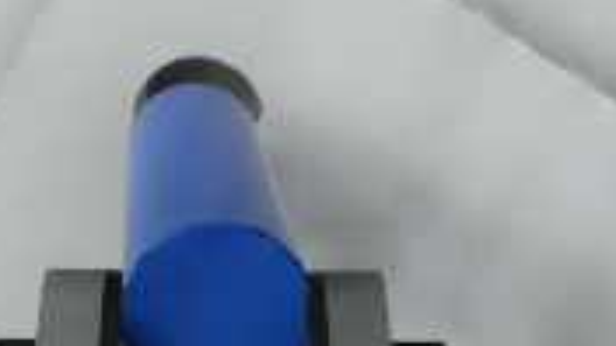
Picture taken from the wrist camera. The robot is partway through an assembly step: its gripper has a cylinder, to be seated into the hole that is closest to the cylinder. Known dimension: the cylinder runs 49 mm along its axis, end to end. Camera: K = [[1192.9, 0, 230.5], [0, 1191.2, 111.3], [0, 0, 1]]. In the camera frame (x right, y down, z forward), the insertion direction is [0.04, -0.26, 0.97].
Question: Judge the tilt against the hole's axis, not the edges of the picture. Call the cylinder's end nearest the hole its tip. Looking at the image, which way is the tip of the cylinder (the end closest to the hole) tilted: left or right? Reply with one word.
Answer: left
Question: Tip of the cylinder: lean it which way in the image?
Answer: Right
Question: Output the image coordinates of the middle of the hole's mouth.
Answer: (198, 120)
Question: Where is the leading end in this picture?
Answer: (192, 145)
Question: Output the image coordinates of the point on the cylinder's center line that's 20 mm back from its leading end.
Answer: (200, 199)
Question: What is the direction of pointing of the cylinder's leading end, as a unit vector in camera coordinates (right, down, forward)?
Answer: [-0.07, -0.25, 0.96]
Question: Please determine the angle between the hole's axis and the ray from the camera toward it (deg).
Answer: 16
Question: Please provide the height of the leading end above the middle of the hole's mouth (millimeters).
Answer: 12
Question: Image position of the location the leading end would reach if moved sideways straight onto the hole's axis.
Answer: (191, 145)
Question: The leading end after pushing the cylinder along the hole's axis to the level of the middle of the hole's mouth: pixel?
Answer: (199, 120)
